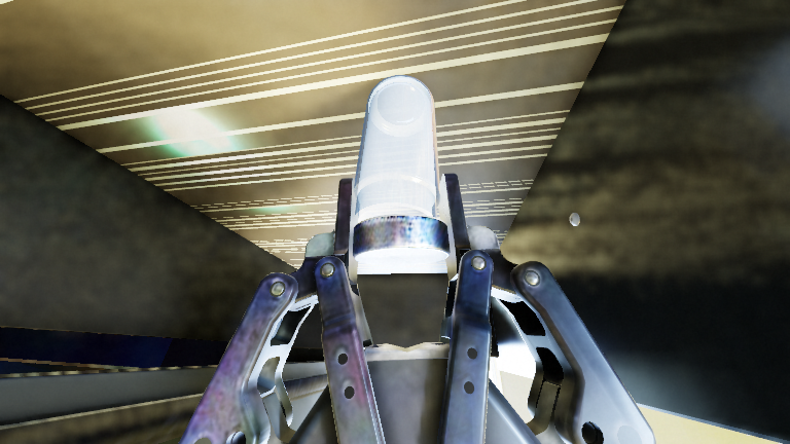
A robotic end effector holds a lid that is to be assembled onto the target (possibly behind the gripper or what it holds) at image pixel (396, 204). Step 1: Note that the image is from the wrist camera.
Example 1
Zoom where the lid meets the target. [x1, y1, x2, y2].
[310, 120, 500, 310]
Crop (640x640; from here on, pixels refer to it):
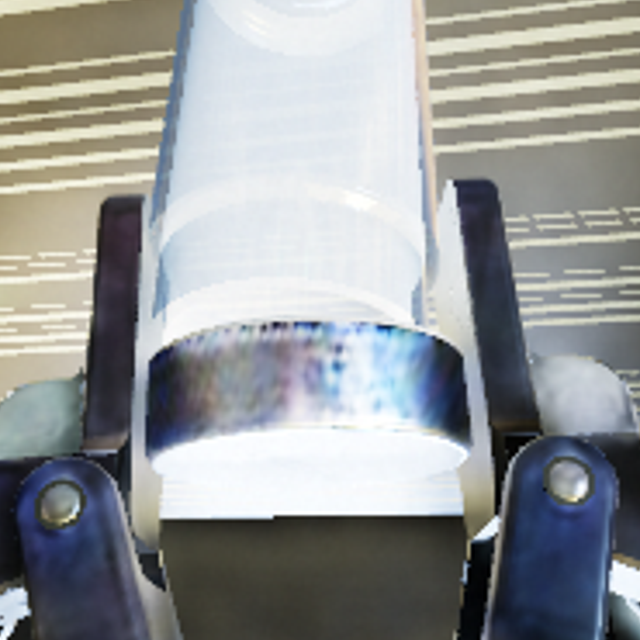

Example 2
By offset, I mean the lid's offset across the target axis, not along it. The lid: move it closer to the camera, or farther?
Closer

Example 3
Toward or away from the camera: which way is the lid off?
Away from the camera

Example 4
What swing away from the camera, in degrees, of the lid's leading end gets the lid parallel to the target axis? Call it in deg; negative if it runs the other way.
9.8

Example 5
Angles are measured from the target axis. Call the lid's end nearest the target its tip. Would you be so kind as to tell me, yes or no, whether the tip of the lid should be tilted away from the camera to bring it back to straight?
Yes

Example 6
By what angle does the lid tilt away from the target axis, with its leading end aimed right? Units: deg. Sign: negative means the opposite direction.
-3.8

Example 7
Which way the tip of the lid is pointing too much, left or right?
It points too much to the left.

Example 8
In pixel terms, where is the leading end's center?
[304, 370]

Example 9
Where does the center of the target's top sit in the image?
[291, 283]

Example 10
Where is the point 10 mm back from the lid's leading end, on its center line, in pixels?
[307, 439]

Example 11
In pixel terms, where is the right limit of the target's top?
[435, 289]

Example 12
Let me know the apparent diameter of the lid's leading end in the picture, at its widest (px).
318 px

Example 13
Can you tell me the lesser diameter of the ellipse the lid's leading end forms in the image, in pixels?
96 px

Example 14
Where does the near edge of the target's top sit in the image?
[293, 189]

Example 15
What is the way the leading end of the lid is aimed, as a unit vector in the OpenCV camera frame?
[-0.03, -0.94, 0.33]

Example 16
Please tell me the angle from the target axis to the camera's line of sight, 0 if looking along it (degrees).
56.7°

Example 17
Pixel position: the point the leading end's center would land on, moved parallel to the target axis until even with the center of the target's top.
[307, 294]
